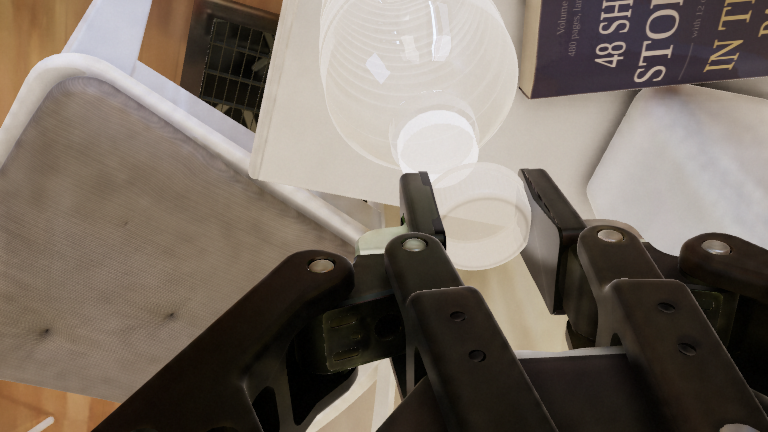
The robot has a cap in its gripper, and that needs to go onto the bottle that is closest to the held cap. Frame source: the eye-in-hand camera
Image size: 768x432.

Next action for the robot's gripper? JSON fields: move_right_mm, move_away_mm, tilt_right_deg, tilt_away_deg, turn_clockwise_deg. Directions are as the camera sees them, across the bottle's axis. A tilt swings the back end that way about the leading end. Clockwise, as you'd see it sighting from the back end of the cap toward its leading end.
{"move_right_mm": -5.5, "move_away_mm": -6.5, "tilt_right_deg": 1, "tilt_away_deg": 0, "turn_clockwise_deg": 0}
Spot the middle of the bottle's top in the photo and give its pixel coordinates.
[439, 157]
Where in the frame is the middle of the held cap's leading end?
[473, 205]
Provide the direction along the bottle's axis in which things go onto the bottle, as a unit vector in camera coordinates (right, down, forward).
[-0.08, -0.65, 0.76]
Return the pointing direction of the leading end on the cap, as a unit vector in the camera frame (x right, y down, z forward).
[-0.06, -0.65, 0.75]
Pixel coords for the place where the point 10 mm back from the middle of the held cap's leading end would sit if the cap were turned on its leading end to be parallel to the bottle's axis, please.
[480, 230]
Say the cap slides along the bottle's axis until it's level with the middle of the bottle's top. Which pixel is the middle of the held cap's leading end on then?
[463, 170]
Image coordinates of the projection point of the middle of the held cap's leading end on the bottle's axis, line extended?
[447, 192]
